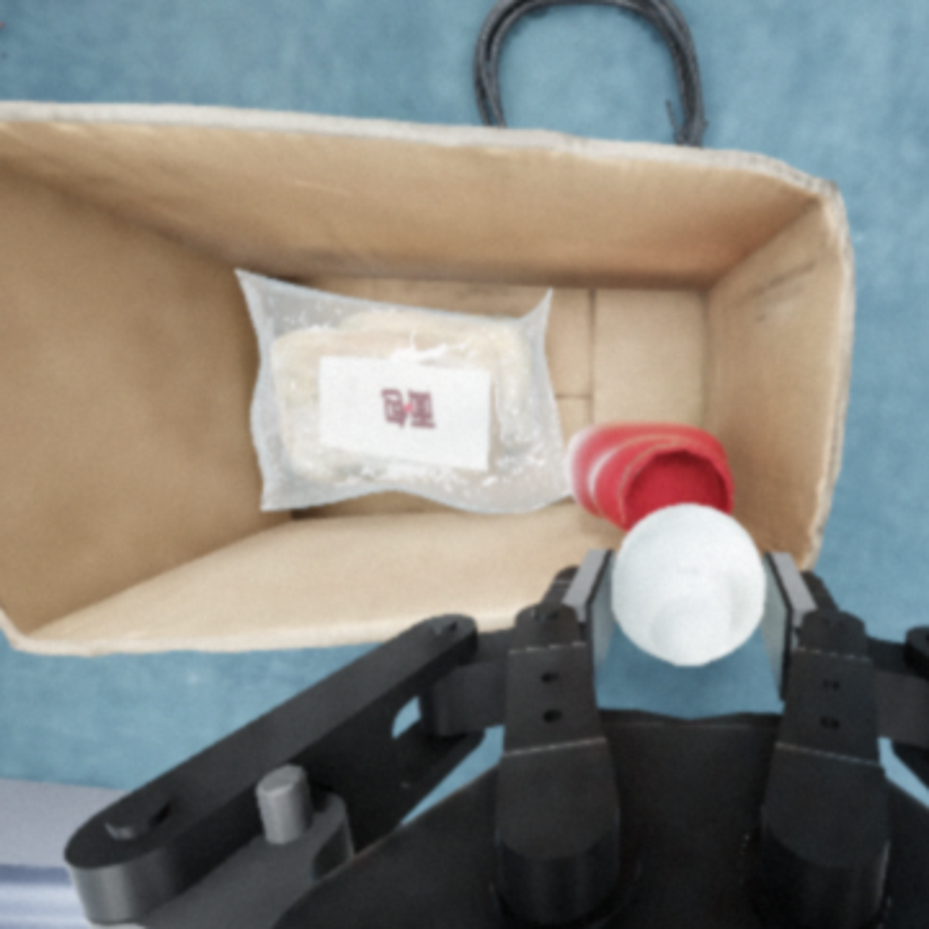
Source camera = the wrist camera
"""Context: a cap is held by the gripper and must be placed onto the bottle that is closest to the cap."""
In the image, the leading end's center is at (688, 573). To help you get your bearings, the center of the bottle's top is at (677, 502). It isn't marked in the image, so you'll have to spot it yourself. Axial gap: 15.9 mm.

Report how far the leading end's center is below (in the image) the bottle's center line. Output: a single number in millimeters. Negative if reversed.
17.9
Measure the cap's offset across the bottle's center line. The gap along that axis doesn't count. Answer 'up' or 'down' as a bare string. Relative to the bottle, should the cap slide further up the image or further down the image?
up
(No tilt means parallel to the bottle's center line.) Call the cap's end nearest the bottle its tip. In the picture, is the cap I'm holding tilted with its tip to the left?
No
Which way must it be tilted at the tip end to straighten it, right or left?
left
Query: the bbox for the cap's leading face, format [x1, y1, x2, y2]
[616, 504, 759, 638]
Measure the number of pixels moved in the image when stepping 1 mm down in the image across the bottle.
3.2
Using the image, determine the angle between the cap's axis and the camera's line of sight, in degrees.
22°
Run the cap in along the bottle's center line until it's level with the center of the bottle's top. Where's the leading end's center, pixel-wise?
(678, 558)
